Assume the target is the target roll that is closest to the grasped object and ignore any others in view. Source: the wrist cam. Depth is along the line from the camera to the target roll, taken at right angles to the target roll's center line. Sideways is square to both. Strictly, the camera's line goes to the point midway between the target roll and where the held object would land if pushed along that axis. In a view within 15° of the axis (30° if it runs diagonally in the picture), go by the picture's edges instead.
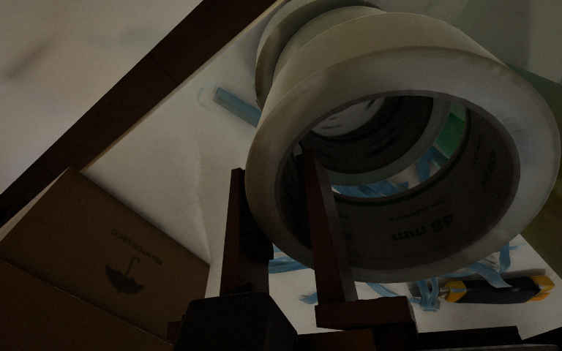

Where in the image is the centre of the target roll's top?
(362,116)
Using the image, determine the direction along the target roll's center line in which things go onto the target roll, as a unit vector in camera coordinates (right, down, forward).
[-0.04, -0.58, 0.82]
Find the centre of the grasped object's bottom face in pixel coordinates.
(373,134)
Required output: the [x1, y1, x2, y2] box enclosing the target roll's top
[273, 19, 454, 187]
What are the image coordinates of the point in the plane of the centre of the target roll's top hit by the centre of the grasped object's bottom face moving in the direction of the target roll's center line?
(355,104)
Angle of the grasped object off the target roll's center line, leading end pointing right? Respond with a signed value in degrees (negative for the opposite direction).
9
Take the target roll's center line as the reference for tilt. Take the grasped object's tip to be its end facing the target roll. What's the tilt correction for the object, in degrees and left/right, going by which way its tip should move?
9° left
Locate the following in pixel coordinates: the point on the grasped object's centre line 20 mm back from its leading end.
(378,158)
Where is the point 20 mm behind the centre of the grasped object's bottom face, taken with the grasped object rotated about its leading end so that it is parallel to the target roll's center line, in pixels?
(386,156)
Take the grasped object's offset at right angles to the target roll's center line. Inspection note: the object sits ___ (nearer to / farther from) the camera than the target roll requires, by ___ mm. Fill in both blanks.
Nearer to, 9 mm
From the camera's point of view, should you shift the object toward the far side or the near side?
The far side
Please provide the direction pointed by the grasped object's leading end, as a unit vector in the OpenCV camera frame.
[0.11, -0.61, 0.79]
